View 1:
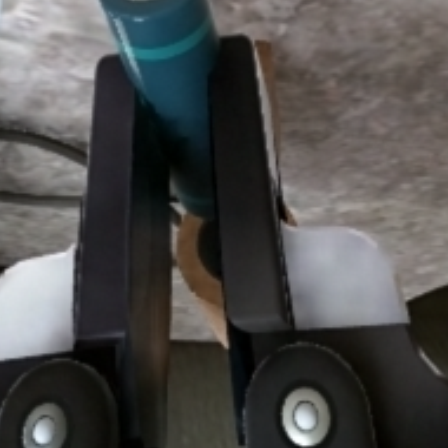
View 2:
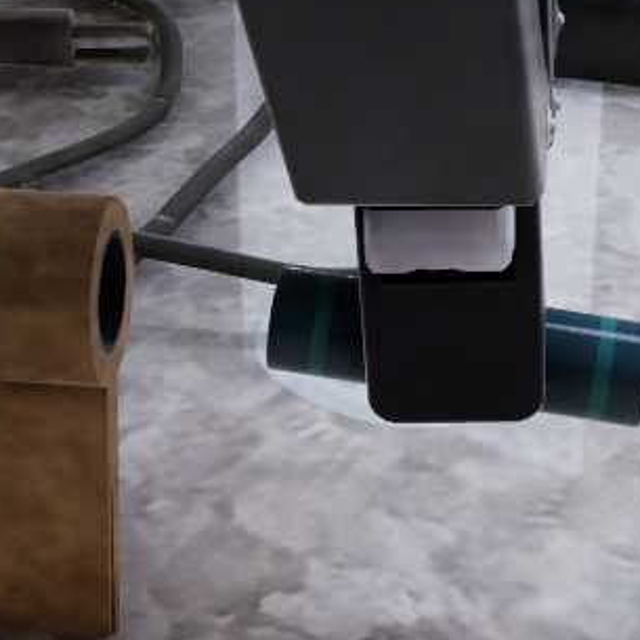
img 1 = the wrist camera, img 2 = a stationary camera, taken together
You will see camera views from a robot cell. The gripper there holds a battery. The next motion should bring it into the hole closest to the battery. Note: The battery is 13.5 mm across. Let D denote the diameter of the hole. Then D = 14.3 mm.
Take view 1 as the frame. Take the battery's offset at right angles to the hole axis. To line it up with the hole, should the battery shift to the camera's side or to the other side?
the camera's side
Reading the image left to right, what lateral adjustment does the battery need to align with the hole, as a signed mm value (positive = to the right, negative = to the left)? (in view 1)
+1 mm
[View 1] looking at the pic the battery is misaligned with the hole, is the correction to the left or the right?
to the right
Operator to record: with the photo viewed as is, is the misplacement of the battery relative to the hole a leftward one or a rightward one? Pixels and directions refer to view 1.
Leftward
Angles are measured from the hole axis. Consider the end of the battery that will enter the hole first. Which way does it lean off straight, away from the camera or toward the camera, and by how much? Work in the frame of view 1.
Toward the camera, 7°
